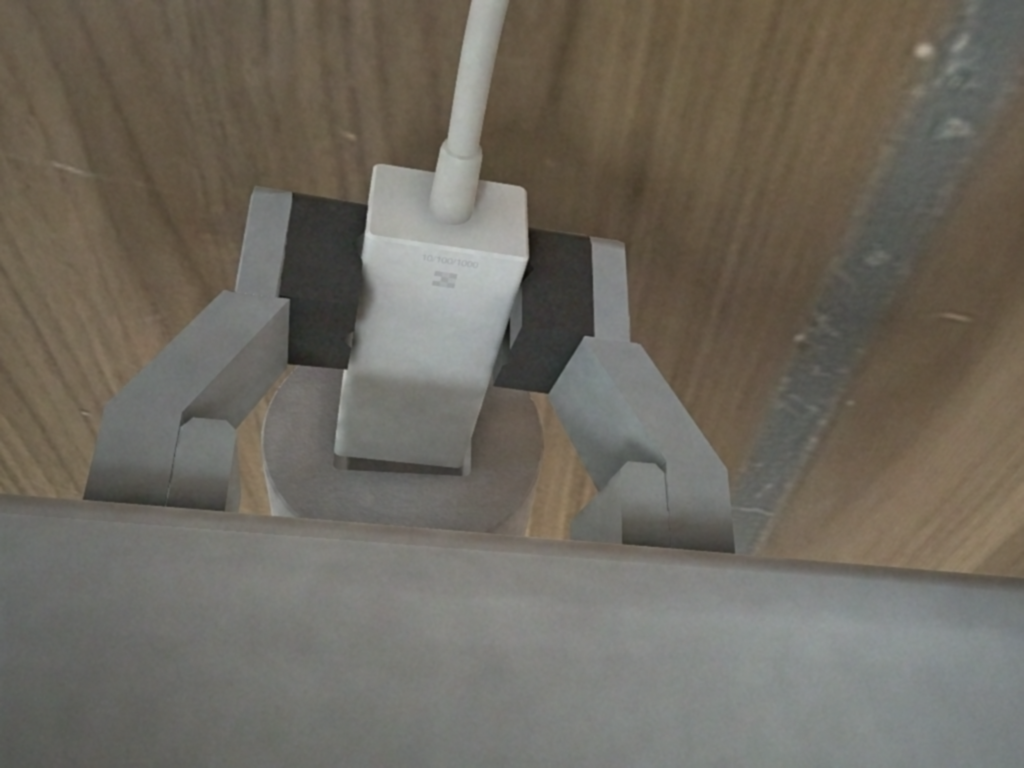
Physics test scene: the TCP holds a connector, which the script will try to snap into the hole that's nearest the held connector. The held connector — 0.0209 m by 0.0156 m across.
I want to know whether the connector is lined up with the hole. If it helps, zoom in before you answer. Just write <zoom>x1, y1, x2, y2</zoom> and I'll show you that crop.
<zoom>40, 0, 670, 630</zoom>
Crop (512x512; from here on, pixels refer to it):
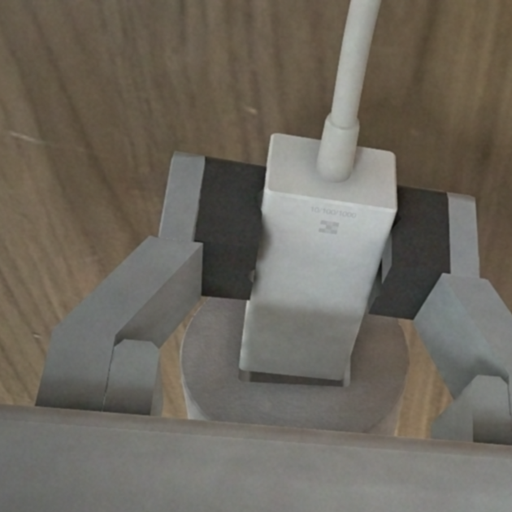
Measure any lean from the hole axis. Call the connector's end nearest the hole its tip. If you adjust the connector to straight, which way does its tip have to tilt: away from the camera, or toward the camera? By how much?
Toward the camera, 2 degrees
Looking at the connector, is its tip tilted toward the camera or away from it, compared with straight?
away
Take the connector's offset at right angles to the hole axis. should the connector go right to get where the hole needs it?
yes
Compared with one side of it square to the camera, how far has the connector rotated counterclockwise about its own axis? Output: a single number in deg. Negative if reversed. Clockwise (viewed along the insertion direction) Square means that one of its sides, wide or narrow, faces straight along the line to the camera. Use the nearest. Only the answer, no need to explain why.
7
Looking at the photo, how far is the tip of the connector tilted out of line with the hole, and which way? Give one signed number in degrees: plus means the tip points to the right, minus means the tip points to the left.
-6°
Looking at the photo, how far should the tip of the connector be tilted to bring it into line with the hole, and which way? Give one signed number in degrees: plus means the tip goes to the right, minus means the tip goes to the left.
6°
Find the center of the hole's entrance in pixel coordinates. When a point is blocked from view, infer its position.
[296, 349]
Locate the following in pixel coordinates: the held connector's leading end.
[293, 344]
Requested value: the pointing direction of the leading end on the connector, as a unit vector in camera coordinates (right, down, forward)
[-0.21, 0.59, 0.78]
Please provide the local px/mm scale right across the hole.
4.8
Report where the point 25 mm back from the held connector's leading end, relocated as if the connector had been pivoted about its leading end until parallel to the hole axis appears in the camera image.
[295, 261]
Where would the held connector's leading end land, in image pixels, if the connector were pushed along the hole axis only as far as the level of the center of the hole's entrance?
[293, 351]
